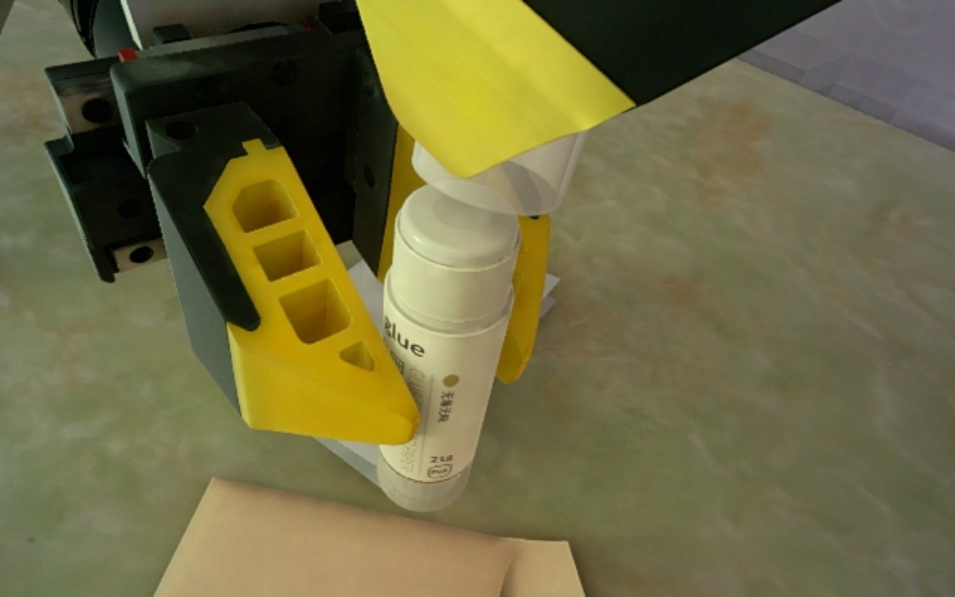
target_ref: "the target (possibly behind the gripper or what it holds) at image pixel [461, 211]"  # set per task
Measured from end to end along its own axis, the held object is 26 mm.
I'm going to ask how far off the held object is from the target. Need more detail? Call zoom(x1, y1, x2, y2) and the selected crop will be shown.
zoom(360, 70, 630, 340)
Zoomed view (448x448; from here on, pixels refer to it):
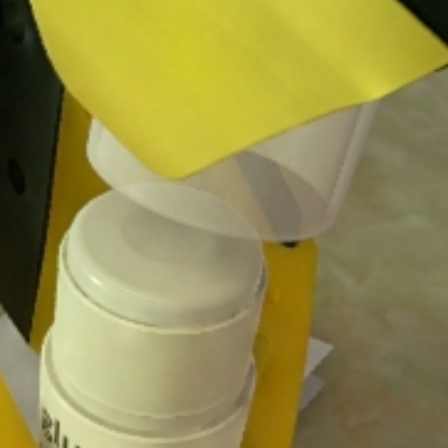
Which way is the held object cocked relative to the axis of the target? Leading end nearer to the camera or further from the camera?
nearer
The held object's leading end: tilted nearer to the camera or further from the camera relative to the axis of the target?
nearer
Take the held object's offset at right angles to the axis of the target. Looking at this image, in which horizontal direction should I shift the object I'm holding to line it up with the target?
To the left.
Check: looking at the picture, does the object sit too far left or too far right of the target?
Too far right
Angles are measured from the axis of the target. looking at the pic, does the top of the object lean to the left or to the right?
right
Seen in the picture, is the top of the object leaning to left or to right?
right
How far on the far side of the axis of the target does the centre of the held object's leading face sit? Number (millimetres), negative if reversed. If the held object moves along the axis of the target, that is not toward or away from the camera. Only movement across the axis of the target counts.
-0.5
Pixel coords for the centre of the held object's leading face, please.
[212, 180]
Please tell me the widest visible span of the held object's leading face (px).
259
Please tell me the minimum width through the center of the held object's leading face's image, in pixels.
94
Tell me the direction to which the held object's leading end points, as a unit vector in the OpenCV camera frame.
[-0.25, 0.81, 0.52]
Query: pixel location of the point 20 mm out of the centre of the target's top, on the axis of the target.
[192, 61]
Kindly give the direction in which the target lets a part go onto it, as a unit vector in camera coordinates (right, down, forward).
[-0.13, 0.68, 0.72]
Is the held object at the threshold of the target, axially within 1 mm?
no
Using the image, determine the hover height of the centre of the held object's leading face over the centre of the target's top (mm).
7.9
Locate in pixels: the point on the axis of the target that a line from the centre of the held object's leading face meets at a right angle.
[177, 171]
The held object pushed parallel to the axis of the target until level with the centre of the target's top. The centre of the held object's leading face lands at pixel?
[202, 242]
